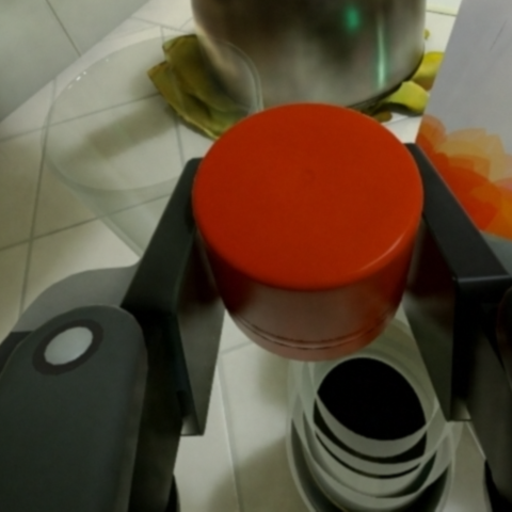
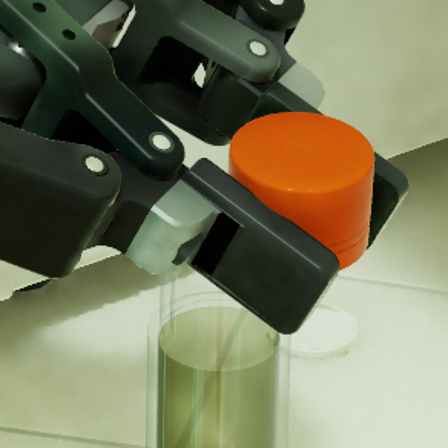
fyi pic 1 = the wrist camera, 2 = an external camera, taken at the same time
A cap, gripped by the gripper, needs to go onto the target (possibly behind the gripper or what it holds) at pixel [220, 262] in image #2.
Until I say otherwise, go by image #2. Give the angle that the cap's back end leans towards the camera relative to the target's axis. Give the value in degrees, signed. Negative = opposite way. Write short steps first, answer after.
If it were straight, the cap would be seen about 60° from end-on
It's seen about 55° from end-on
Its back end leans 60 - 55 = 5° closer to the camera, so its lower end points farther from the camera
So: 5

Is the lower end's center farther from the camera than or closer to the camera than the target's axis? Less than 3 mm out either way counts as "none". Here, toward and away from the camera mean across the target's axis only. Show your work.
Image #2: lower end at (295, 236), target at (220, 262)
Image #1: lower end at (309, 259), target at (374, 356)
Let g be the gap along the axis, d the offset away from image #2's camera, and s the offset to the right in image #2
s ≈ 16.1 mm
In image #2 it looks 5.9 mm out along the axis: 0.86 g + 0.51 d - 0.01 s = 5.9
In image #1 it looks 11.8 mm out along the axis: 0.25 g - 0.66 d + 0.71 s = 11.8
Solving: g = 6.0 mm, d = 1.7 mm
So: none

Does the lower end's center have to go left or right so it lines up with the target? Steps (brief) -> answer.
Lower end at (295, 236), target at (220, 262)
Gap along the axis ≈ 6.0 mm
Pushed straight on, it lands at (294, 259)
Its miss has a component of 74.1 px right
Scale that way ≈ 4.6 px/mm
Offset = 74.1 / 4.6 = 16.1 mm
So: left

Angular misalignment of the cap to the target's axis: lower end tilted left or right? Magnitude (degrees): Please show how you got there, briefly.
Lower end at (295, 236)
20 mm back along its center line: (301, 159)
If it were straight, that would be at (298, 155)
The difference has a component of 3.4 px right
At about 4.68 px/mm, that's 3.4 / 4.68 = 0.7 mm
Its back end leans asin(0.7 / 20) = 2° that way, so its lower end points left
So: left, 2°

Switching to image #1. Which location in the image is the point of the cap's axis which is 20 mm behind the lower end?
(305, 186)

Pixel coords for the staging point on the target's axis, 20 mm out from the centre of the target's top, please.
(379, 310)

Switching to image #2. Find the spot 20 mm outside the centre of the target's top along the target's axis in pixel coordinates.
(222, 181)

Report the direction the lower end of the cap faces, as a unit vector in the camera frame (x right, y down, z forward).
[-0.08, 0.84, 0.53]

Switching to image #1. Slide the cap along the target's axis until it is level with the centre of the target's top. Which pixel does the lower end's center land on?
(312, 274)

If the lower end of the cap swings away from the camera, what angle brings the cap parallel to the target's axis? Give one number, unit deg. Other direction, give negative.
4

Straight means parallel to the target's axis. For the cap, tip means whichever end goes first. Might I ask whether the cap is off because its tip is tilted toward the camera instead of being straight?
Yes
